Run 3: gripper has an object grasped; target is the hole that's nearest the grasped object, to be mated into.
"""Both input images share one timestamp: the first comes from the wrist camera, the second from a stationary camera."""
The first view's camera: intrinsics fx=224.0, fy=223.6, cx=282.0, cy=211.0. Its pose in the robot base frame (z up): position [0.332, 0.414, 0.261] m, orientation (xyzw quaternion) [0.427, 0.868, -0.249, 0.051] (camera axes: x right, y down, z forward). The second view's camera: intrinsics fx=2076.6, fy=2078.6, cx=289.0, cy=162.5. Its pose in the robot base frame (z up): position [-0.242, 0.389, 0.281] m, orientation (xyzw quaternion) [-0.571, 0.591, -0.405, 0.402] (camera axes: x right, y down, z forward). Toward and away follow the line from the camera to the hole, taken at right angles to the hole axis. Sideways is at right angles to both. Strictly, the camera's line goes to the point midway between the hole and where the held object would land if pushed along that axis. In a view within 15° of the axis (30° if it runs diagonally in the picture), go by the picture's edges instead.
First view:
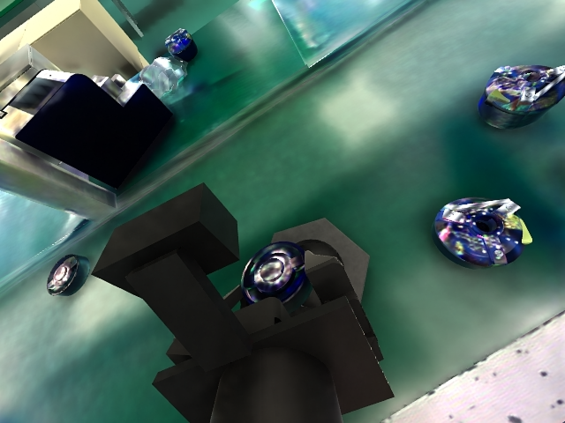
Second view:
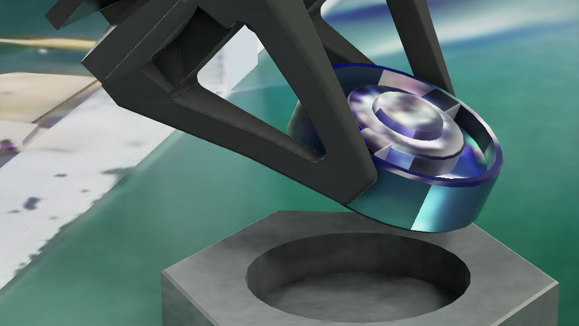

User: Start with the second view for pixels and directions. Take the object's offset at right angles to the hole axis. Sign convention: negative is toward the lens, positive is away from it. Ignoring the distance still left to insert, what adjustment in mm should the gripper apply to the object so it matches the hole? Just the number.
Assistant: -23.9
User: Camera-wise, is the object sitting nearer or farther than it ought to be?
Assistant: farther
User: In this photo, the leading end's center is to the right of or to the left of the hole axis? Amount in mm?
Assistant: Right, 7.7 mm
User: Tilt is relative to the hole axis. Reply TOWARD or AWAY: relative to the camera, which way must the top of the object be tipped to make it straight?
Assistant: AWAY
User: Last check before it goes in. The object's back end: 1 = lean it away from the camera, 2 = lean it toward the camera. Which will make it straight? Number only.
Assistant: 1
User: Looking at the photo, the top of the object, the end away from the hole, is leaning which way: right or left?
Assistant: right
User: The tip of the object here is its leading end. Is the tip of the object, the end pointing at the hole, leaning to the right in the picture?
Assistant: No
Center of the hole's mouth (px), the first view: (310, 271)
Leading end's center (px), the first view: (281, 281)
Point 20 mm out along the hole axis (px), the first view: (306, 268)
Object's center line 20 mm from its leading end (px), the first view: (272, 270)
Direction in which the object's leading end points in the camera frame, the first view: [0.41, 0.67, 0.61]
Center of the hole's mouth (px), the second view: (357, 275)
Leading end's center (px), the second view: (383, 171)
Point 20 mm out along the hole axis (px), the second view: (357, 213)
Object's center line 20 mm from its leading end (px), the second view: (407, 118)
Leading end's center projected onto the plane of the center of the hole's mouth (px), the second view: (383, 244)
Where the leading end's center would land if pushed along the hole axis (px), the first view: (289, 284)
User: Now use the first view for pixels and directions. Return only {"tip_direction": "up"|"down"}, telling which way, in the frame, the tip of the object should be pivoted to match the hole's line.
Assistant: {"tip_direction": "up"}
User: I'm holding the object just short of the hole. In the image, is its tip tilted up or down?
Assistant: Down
